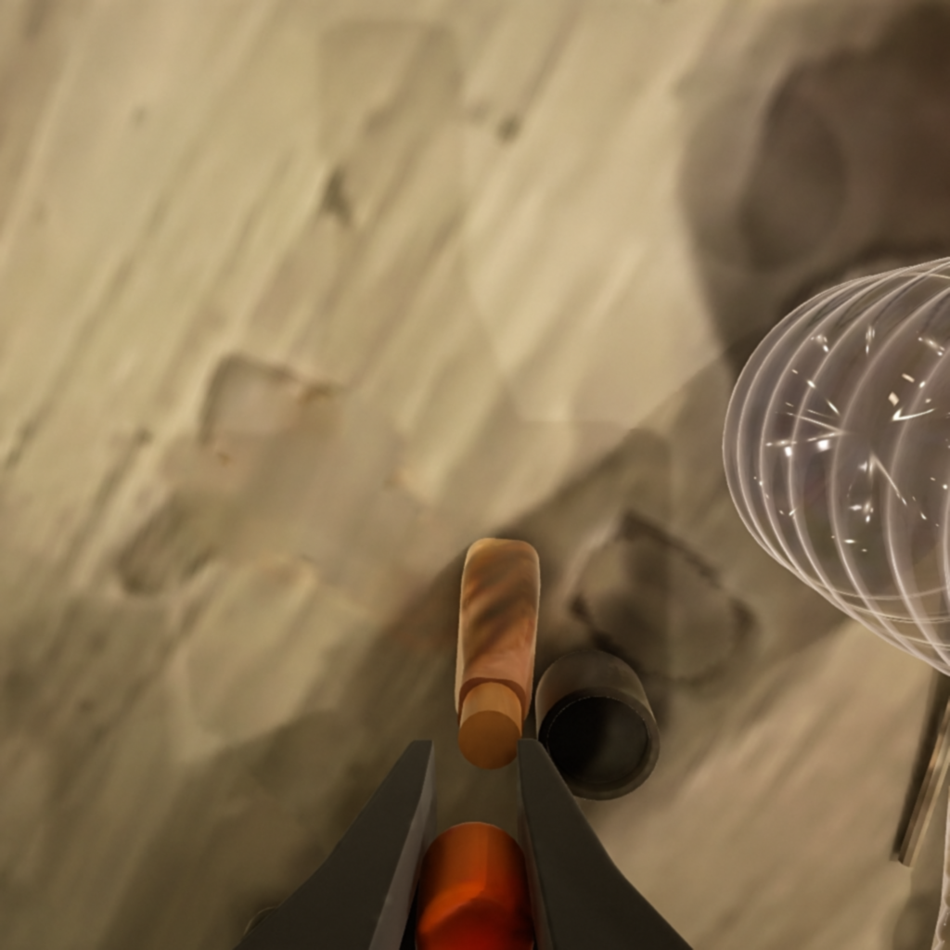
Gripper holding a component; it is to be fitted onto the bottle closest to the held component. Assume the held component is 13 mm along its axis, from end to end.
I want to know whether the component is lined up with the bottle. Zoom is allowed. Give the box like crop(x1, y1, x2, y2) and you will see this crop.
crop(320, 590, 680, 950)
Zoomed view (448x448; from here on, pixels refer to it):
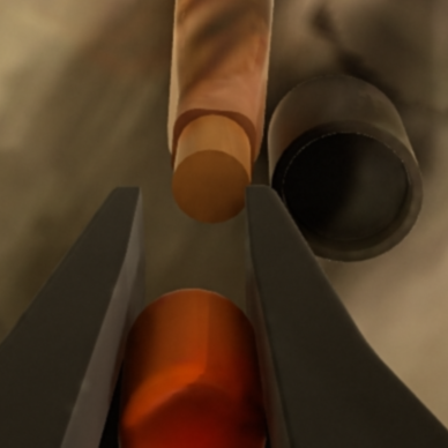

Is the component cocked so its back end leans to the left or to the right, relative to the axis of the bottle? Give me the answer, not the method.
right

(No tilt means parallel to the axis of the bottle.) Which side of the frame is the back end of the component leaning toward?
Right

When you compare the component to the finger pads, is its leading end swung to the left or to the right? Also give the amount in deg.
1° left

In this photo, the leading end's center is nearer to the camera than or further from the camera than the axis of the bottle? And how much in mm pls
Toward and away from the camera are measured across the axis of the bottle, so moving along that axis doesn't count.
4 mm further

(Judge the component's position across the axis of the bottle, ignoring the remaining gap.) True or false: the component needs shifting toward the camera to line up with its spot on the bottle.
True

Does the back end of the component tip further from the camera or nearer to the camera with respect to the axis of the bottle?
nearer
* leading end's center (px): (192, 348)
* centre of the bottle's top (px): (210, 186)
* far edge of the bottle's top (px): (208, 223)
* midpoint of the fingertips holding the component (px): (194, 228)
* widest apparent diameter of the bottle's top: 79 px
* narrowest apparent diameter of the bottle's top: 73 px
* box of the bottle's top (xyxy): [171, 149, 250, 223]
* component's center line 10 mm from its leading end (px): (192, 417)
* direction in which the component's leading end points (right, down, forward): [0.00, -0.04, 1.00]
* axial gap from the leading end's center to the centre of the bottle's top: 22 mm
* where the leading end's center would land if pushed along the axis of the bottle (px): (203, 219)
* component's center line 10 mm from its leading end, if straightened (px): (185, 430)
